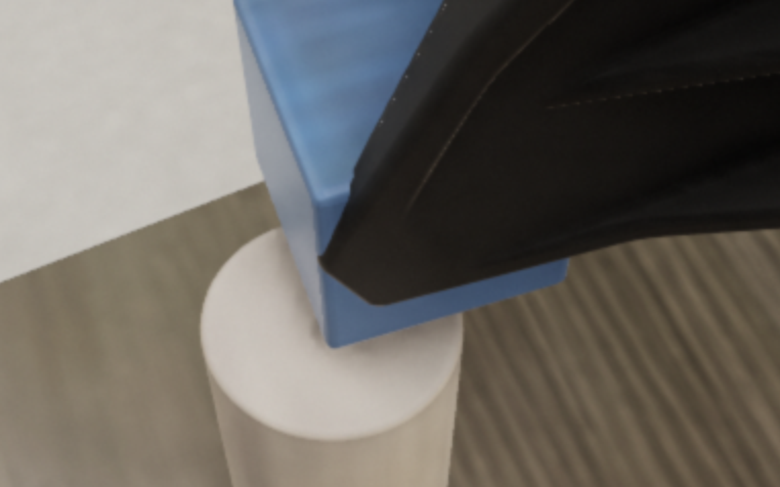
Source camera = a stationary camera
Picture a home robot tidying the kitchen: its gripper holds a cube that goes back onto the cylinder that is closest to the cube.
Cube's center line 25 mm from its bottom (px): (401,75)

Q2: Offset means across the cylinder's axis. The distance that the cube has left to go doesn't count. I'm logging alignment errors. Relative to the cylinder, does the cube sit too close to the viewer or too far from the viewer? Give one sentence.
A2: It sits too far from the viewer.

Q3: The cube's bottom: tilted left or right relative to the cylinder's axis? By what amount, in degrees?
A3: Right, 1°

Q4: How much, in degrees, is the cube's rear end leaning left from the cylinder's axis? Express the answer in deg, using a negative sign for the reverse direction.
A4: 1
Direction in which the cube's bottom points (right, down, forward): [0.22, 0.50, 0.83]
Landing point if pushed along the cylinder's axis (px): (402,227)

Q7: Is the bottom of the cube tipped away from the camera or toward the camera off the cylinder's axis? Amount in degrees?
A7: 0°

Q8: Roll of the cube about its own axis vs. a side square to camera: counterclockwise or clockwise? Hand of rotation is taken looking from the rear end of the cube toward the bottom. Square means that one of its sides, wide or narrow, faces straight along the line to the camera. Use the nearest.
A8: Counterclockwise
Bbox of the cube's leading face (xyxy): [253, 87, 569, 353]
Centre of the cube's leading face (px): (402,214)
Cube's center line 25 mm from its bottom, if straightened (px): (405,76)
